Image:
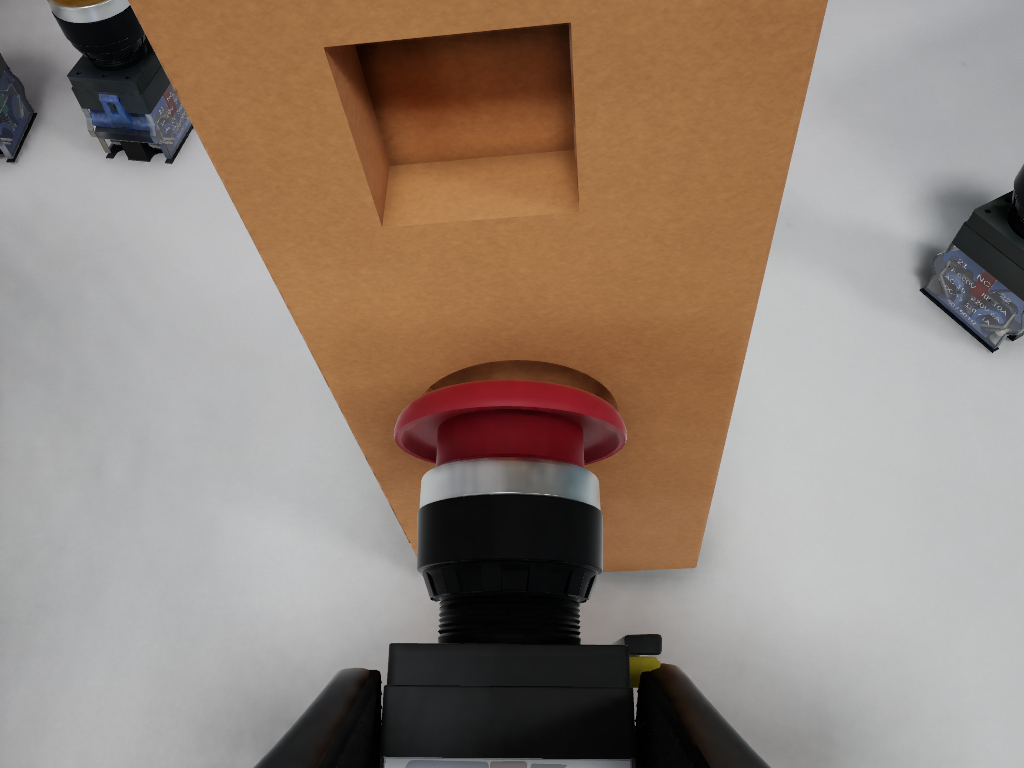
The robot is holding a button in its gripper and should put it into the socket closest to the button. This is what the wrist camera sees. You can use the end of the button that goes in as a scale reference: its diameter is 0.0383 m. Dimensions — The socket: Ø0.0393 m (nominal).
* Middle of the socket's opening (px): (516, 420)
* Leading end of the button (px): (510, 409)
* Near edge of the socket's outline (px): (516, 360)
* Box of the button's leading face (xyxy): [406, 371, 614, 439]
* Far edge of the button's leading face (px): (511, 439)
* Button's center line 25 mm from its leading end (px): (509, 560)
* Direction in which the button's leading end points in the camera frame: [0.01, -0.94, 0.35]
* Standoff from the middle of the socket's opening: 9.8 mm
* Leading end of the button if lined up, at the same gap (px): (517, 464)
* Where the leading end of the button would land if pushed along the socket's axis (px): (510, 362)
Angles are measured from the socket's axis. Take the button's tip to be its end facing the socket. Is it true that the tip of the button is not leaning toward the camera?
No
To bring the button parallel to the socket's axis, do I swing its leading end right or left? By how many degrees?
1 deg left
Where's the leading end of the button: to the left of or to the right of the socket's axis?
Left
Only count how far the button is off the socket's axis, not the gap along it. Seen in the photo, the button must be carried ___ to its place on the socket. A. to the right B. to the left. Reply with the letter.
A
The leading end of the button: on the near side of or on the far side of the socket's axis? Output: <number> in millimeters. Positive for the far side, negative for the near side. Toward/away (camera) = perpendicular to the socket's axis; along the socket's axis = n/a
-18.9
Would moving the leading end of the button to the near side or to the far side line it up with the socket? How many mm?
18.9 mm to the far side
